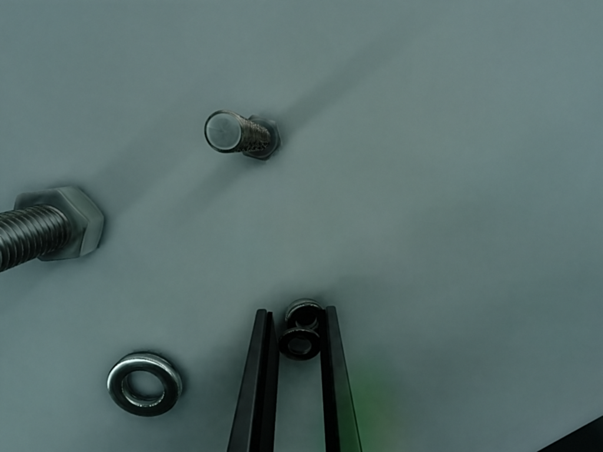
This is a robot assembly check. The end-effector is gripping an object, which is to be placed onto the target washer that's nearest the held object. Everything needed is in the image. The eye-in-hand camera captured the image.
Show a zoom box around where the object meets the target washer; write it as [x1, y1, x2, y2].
[250, 290, 350, 390]
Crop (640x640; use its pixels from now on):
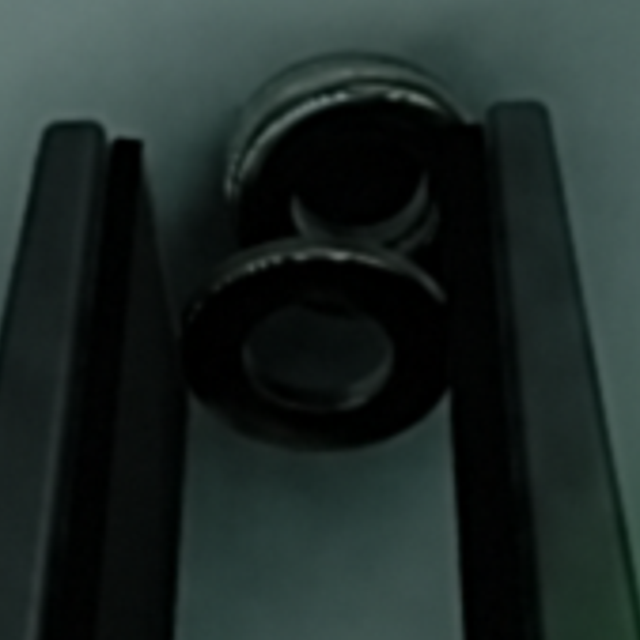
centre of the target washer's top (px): (363, 207)
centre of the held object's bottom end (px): (318, 335)
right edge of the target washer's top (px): (499, 208)
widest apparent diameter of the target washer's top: 270 px
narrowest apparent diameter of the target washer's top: 235 px
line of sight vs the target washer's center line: 33 degrees
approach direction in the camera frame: [0.01, -0.26, 0.97]
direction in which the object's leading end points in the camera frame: [0.01, -0.44, 0.90]
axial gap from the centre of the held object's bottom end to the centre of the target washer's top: 5.1 mm
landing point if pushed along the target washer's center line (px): (319, 291)
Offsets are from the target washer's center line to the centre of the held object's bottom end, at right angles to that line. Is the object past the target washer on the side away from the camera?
Yes
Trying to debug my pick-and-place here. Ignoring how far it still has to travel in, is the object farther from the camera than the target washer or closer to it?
Farther
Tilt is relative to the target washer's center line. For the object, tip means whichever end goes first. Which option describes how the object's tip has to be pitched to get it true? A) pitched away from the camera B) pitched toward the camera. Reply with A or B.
A
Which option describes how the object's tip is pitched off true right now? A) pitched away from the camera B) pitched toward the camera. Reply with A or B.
B
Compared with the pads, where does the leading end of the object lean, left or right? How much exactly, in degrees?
Can't tell exactly from this view: somewhere between 4 degrees left and 28 degrees right. A closer look or another angle would help.
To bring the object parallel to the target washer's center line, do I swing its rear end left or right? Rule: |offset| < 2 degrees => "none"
none
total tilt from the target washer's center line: 11 degrees
